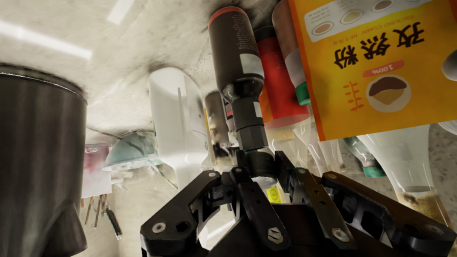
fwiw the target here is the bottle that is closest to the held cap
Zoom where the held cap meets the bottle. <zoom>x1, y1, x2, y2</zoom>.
<zoom>200, 120, 300, 220</zoom>
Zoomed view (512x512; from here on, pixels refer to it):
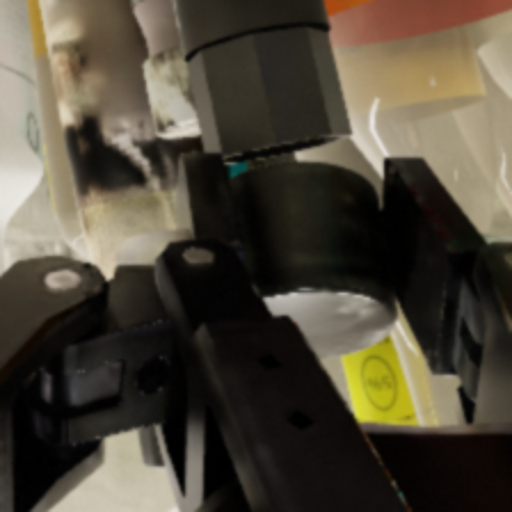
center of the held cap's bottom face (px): (291, 206)
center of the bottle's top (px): (278, 150)
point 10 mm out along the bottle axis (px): (290, 201)
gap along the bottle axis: 0.0109 m
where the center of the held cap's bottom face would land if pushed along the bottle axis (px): (279, 151)
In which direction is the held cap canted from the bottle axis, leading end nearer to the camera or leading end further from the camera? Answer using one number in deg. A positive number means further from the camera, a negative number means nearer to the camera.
27.9
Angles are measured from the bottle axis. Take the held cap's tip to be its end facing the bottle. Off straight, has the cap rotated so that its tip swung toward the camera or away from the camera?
Away from the camera
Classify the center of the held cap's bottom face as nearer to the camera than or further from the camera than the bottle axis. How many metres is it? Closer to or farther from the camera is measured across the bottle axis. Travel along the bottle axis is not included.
Can't tell exactly from this view: probably between 0.0030 m nearer and 0.0210 m further. A closer look or another angle would help.
